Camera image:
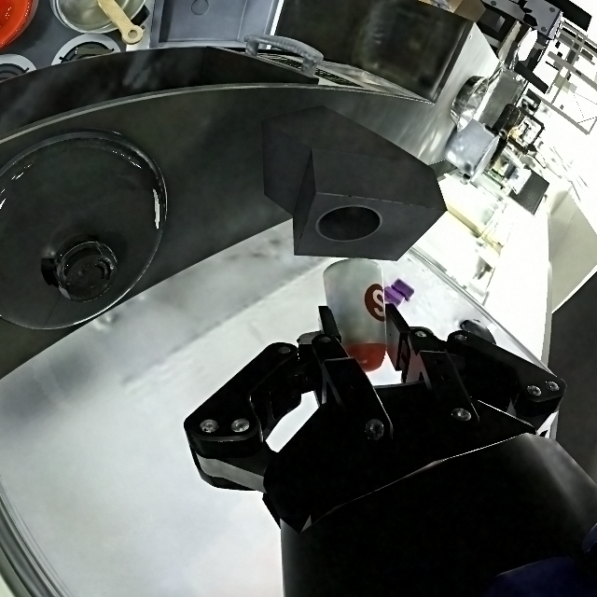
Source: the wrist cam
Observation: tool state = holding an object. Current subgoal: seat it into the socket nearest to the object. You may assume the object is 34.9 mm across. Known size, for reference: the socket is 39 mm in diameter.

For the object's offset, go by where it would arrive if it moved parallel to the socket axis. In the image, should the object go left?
No
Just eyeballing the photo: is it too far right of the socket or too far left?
It's too far left.
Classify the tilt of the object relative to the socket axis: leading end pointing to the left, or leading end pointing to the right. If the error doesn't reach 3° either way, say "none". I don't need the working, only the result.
none
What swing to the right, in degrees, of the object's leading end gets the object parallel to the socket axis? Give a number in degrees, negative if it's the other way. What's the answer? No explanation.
0
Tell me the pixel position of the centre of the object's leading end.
(351, 269)
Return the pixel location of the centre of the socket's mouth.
(349, 224)
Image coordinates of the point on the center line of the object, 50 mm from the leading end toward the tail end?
(360, 354)
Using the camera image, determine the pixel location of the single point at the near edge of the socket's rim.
(346, 206)
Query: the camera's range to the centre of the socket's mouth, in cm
19.5 cm
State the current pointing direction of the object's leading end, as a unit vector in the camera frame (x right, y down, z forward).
[-0.04, -0.95, 0.32]
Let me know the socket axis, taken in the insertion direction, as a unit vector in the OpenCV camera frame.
[-0.04, -0.94, 0.33]
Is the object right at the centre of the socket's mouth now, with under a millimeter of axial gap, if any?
No
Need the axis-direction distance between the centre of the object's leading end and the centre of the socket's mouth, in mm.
30.2 mm
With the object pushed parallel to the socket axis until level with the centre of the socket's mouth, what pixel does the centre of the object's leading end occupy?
(346, 225)
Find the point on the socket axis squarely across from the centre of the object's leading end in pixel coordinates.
(354, 268)
